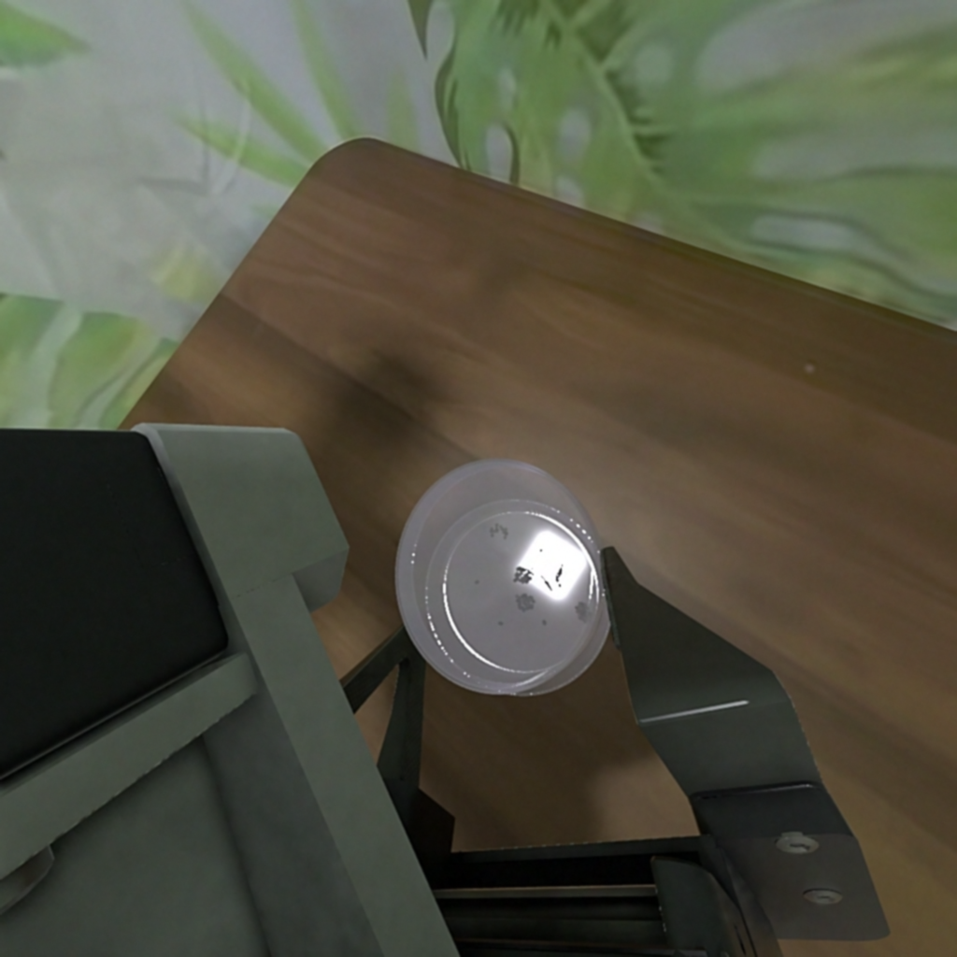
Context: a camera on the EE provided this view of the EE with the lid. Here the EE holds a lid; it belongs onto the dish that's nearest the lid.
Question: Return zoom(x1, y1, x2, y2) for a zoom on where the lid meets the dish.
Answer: zoom(180, 380, 610, 810)
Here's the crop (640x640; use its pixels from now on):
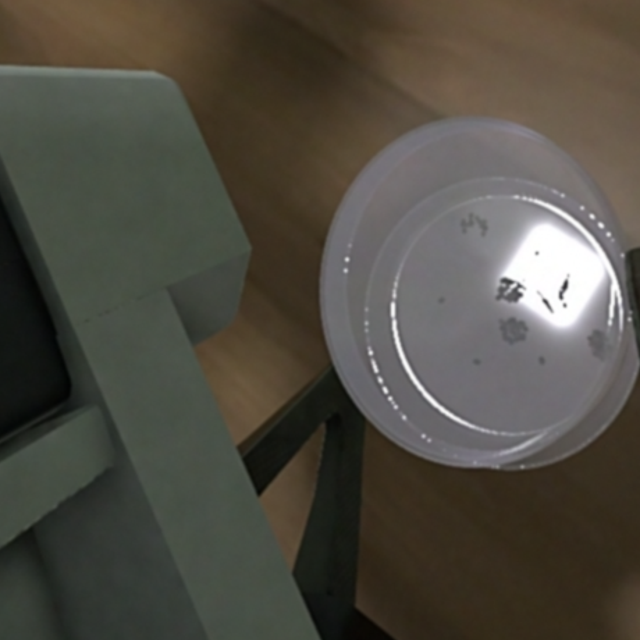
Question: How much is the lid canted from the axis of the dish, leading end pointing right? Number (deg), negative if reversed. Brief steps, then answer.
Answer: Leading end at (469, 277)
10 mm back along its center line: (453, 276)
If it were straight, that would be at (463, 278)
The difference has a component of 9.9 px left
At about 3.59 px/mm, that's 9.9 / 3.59 = 2.8 mm
Its tail end leans asin(2.8 / 10) = 16° that way, so its leading end points right
So: +16
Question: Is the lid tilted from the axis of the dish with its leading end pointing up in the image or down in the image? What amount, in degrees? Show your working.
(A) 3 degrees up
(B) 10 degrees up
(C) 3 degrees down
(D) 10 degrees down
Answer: Leading end at (469, 277)
10 mm back along its center line: (453, 276)
If it were straight, that would be at (463, 278)
The difference has a component of 1.8 px up in the image
At about 3.76 px/mm, that's 1.8 / 3.76 = 0.5 mm
Its tail end leans asin(0.5 / 10) = 3° that way, so its leading end points down in the image
So: C
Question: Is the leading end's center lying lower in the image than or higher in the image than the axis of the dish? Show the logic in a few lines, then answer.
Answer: Leading end at (469, 277), dish at (496, 314)
Gap along the axis ≈ 17.3 mm
Pushed straight on, it lands at (478, 275)
Its miss has a component of 38.7 px up in the image
Scale that way ≈ 3.25 px/mm
Offset = 38.7 / 3.25 = 11.9 mm
So: higher
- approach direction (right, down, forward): [0.21, 0.21, 0.95]
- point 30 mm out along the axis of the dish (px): (482, 326)
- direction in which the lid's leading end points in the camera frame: [0.47, 0.23, 0.85]
